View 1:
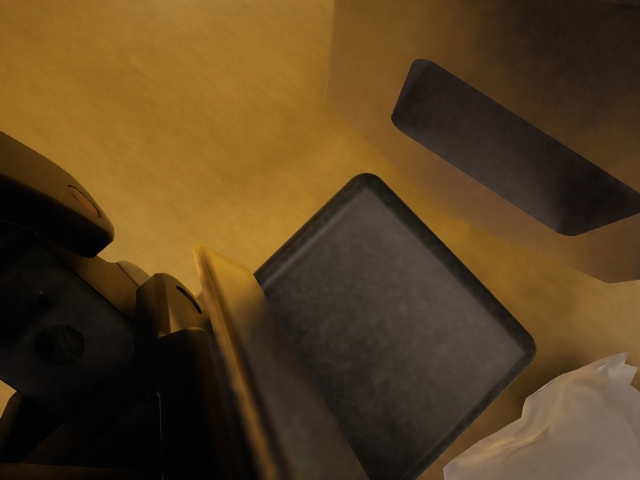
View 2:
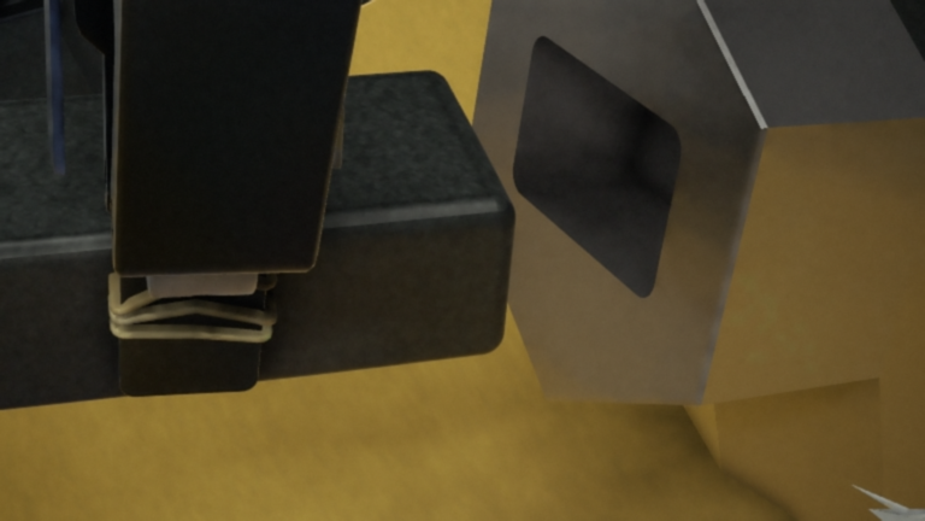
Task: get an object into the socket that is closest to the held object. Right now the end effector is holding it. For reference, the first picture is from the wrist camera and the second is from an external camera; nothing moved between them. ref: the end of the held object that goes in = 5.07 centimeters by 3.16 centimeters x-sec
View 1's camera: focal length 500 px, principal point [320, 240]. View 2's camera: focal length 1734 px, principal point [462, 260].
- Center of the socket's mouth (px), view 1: [501, 157]
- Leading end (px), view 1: [439, 255]
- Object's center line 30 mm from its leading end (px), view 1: [341, 352]
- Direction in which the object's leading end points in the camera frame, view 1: [0.72, -0.70, 0.03]
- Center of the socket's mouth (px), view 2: [590, 162]
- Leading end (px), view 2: [476, 205]
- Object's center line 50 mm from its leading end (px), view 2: [196, 231]
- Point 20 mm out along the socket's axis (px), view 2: [496, 169]
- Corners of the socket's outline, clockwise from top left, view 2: [536, 29], [686, 135], [649, 306], [509, 184]
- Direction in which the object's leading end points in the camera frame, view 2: [0.96, -0.10, 0.26]
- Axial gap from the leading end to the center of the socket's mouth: 23.5 mm
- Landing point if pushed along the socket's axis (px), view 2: [587, 196]
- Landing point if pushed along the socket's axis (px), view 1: [494, 169]
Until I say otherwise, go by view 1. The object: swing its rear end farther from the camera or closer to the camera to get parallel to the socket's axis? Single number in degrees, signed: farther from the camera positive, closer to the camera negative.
-5
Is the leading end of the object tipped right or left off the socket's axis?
Right
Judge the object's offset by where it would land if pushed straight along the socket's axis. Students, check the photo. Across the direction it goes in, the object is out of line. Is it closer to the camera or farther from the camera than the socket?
Farther
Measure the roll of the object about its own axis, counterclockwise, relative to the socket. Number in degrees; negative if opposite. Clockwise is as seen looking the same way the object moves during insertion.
-7
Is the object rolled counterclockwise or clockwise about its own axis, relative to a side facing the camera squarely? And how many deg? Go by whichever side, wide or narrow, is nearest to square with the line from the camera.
Clockwise, 13 degrees
